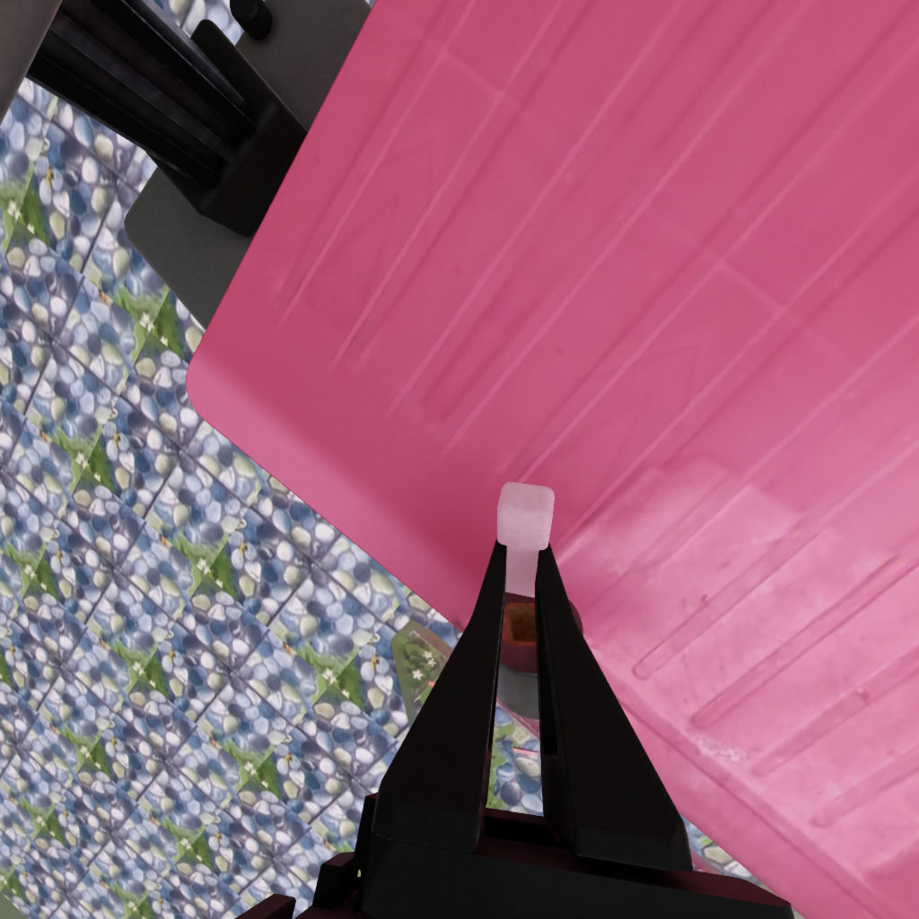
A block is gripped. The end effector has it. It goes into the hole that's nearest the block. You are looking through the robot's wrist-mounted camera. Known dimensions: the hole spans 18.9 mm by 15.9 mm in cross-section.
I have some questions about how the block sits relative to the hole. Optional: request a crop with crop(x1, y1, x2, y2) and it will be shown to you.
crop(340, 430, 640, 730)
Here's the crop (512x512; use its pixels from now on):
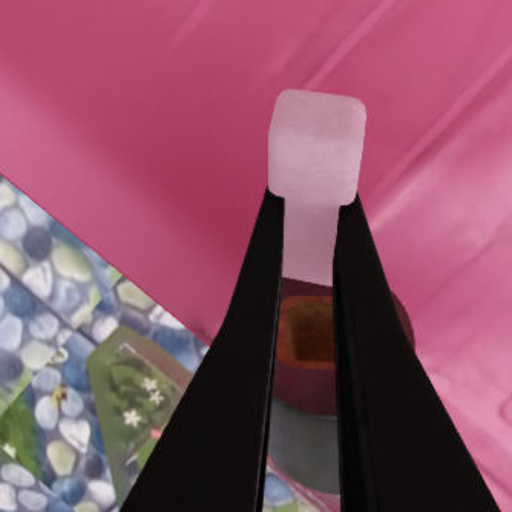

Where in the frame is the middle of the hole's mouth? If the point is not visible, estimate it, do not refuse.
[326, 331]

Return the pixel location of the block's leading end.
[307, 258]

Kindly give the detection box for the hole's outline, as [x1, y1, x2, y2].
[285, 301, 367, 364]

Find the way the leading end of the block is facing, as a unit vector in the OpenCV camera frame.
[0.06, 0.74, 0.67]

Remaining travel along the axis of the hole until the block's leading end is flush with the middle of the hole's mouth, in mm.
21.4 mm

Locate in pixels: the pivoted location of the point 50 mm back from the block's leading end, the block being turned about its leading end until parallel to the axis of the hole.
[290, 87]

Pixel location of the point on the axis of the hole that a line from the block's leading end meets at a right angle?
[321, 274]

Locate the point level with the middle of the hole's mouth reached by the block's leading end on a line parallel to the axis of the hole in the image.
[312, 314]

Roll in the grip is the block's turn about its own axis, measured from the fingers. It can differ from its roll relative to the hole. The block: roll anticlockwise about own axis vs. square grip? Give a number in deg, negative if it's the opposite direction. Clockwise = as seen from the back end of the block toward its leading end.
-7

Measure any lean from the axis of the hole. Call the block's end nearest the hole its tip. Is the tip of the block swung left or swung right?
It's swung left.

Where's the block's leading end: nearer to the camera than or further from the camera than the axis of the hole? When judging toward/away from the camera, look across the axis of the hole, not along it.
further

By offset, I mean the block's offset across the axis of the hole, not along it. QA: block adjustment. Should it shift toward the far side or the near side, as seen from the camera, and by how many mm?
Near side, 4.7 mm

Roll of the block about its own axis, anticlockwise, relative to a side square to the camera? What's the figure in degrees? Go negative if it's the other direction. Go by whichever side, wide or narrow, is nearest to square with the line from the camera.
-4

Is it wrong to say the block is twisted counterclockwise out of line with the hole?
Yes

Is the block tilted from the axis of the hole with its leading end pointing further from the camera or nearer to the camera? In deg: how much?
further, 9°

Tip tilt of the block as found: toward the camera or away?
As found, the tip is tilted 9° away from the camera.

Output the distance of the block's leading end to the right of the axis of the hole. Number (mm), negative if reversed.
-2.9

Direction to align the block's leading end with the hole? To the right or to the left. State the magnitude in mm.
right, 2.9 mm
